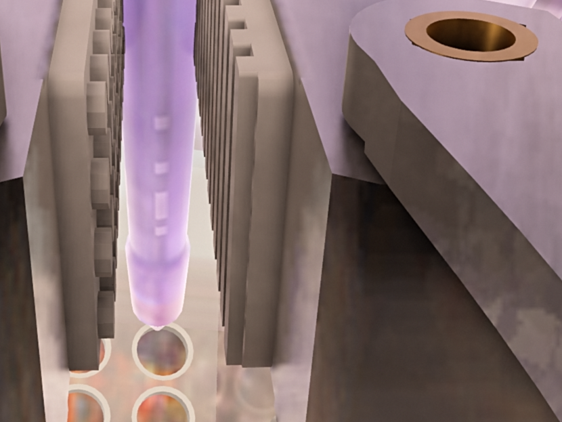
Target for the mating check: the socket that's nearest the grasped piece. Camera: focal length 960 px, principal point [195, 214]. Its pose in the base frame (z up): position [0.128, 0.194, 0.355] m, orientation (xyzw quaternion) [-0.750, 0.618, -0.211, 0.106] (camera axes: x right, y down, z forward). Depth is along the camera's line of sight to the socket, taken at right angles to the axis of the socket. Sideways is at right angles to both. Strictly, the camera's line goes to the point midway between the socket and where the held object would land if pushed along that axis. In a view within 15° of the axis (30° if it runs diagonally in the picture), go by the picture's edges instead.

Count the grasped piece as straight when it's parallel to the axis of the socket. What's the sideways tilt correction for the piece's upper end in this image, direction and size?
Right, 8°
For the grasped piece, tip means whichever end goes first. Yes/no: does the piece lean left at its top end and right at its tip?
yes
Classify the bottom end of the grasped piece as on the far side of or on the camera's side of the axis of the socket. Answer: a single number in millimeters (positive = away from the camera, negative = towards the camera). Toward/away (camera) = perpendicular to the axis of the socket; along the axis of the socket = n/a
1.7
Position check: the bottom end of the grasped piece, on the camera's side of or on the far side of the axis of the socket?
far side
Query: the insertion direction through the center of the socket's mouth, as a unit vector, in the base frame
[0.00, 0.00, -1.00]
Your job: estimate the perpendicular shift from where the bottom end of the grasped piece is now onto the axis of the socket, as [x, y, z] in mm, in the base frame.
[-2.6, -2.6, 0.0]
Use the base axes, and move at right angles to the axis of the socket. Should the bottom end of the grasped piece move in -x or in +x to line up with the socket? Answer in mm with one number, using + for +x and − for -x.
-2.6
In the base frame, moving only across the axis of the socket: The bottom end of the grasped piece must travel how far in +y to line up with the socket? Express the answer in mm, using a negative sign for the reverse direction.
-2.6
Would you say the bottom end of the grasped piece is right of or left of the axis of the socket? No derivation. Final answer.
left
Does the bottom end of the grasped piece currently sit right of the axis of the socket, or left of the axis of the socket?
left
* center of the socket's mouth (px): [162, 349]
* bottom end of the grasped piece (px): [157, 327]
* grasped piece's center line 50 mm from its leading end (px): [157, 232]
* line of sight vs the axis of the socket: 19°
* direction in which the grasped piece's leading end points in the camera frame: [-0.04, 0.43, 0.90]
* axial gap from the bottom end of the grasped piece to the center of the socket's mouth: 6.3 mm
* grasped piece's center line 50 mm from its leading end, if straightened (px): [201, 235]
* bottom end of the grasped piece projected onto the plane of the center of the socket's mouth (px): [153, 336]
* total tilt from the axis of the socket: 9°
